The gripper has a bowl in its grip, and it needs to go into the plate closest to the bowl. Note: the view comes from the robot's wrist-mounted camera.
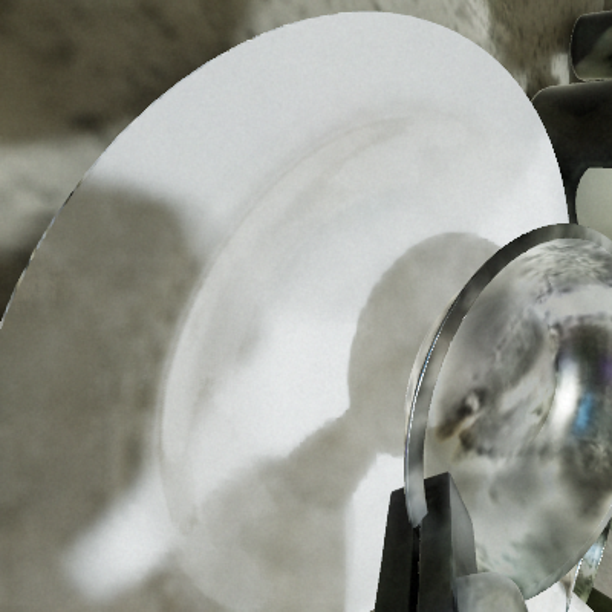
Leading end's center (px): (501, 385)
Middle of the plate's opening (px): (457, 369)
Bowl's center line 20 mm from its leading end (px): (541, 399)
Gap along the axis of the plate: 21 mm
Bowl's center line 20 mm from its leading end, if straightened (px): (549, 402)
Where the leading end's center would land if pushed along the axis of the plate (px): (458, 369)
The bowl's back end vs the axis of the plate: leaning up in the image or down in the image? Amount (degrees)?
0.4° up
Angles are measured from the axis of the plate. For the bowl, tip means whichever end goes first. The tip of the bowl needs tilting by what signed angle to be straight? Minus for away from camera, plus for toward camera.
+17.6°
